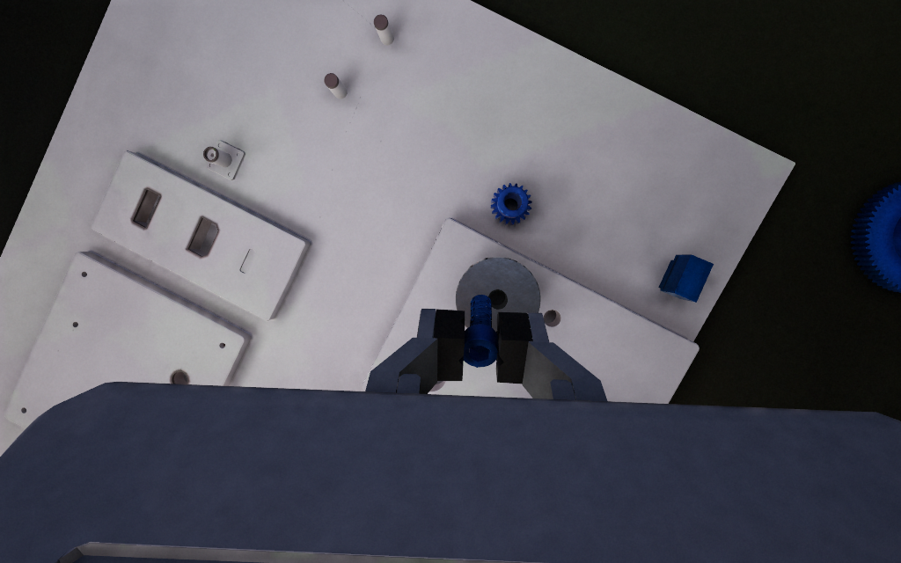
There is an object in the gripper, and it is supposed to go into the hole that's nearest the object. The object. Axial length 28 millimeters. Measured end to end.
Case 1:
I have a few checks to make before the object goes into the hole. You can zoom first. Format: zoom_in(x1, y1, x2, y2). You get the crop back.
zoom_in(430, 250, 540, 360)
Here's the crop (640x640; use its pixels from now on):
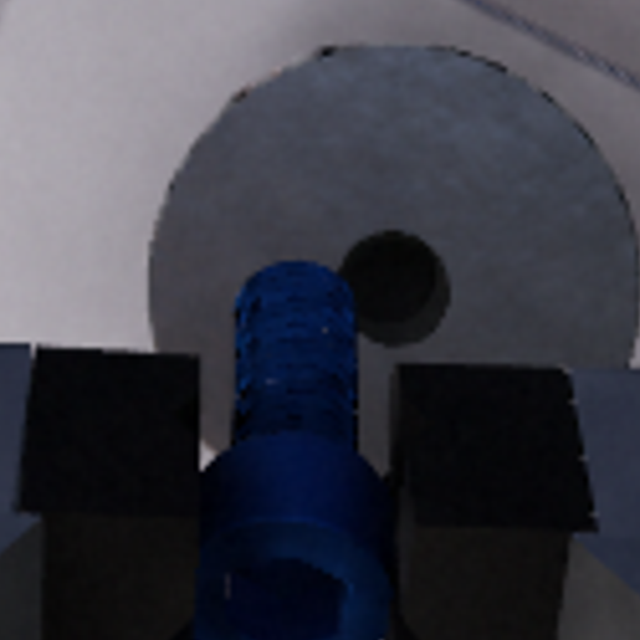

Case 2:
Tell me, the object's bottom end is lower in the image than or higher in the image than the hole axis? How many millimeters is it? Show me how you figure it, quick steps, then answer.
Leading end at (295, 303), hole at (393, 289)
Gap along the axis ≈ 36.1 mm
Pushed straight in, it lands at (290, 258)
Its miss has a component of 30.3 px toward the top of the picture
Scale that way ≈ 12.77 px/mm
Offset = 30.3 / 12.77 = 2.4 mm
Final answer: higher, 2.4 mm

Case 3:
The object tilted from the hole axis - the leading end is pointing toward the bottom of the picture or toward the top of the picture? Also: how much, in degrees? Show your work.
Leading end at (295, 303)
20 mm back along its center line: (290, 509)
If it were straight, that would be at (298, 338)
The difference has a component of 178.9 px toward the bottom of the picture
At about 17.15 px/mm, that's 178.9 / 17.15 = 10.4 mm
Its tail end leans asin(10.4 / 20) = 31° that way, so its leading end points toward the top of the picture
Final answer: up, 31°

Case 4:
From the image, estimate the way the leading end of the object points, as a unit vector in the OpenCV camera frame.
[0.07, -0.57, 0.82]
